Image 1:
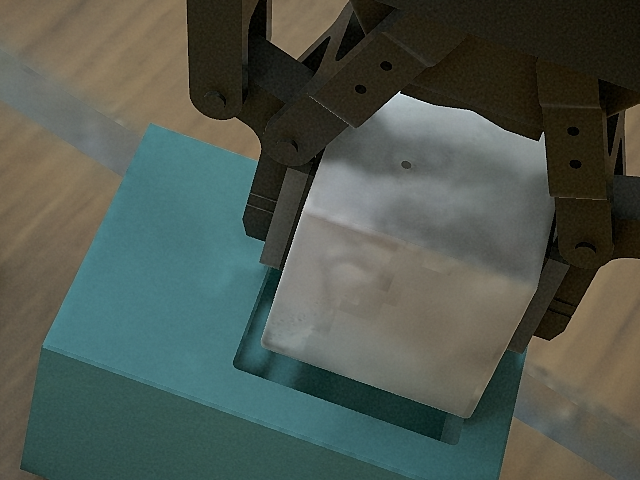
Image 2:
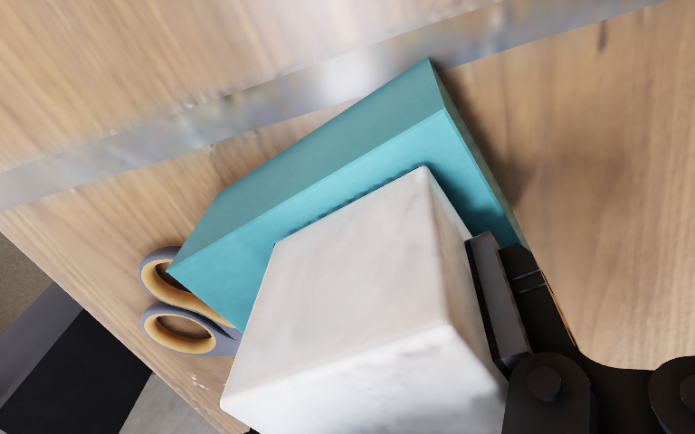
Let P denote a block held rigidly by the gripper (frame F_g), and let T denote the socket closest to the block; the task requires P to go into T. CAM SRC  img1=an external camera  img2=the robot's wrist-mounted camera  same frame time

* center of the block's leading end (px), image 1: [388, 303]
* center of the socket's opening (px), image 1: [371, 319]
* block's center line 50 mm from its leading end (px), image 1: [441, 173]
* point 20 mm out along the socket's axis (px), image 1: [391, 270]
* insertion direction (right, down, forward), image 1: [-0.23, 0.64, 0.74]
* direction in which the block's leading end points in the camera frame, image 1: [-0.21, 0.62, 0.75]
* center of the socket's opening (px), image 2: [390, 268]
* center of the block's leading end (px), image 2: [390, 263]
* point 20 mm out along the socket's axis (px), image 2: [390, 314]
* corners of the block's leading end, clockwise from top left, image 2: [274, 241], [425, 161], [504, 284], [366, 332]
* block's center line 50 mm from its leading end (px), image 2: [392, 421]
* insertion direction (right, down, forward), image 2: [0.09, -0.58, 0.81]
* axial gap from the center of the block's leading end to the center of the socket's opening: 3.2 mm
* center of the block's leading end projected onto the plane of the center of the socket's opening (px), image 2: [390, 256]
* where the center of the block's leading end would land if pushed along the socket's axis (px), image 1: [385, 311]
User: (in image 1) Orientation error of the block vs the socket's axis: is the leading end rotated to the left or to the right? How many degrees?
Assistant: 0°
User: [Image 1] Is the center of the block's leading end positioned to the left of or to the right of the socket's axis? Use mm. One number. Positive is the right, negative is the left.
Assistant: 2.5
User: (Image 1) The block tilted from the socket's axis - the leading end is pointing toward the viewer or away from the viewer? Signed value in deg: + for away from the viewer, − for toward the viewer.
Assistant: 1
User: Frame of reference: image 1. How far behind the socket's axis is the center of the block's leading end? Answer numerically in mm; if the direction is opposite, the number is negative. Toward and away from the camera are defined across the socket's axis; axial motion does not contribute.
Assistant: 4.5
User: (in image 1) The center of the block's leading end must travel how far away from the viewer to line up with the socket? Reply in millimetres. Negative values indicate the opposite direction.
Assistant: -4.5
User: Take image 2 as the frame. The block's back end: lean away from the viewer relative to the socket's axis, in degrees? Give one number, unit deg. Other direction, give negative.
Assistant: 1
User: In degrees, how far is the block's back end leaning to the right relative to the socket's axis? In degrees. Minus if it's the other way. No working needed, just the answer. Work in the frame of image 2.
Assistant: 0
